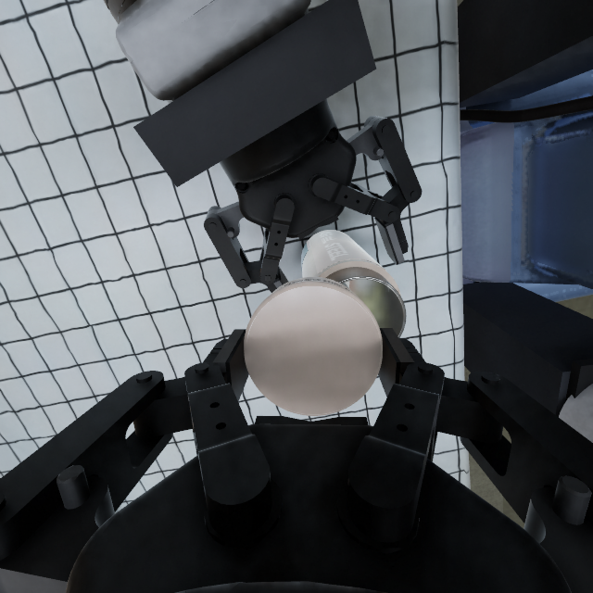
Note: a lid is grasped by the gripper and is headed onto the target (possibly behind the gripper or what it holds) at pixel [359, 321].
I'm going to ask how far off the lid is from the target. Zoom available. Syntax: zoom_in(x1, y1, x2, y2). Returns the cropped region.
zoom_in(130, 160, 470, 500)
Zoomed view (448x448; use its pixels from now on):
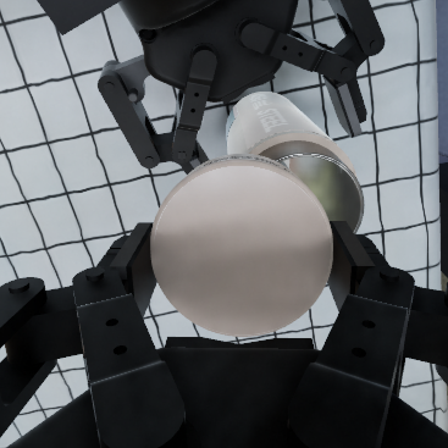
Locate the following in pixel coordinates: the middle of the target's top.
[302, 212]
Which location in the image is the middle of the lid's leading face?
[241, 231]
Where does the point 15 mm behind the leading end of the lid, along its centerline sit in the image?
[240, 241]
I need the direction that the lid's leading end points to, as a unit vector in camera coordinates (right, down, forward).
[0.06, -0.14, 0.99]
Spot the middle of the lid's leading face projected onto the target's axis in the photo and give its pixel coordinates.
[309, 228]
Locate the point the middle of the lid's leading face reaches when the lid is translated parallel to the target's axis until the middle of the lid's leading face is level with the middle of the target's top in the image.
[239, 214]
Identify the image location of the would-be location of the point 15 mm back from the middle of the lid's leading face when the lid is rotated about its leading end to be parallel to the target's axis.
[243, 249]
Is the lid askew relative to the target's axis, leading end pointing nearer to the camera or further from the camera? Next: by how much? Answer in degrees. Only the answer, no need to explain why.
12° further
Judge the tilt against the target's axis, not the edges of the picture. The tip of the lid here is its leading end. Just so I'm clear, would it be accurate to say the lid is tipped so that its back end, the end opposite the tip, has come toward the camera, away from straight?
Yes
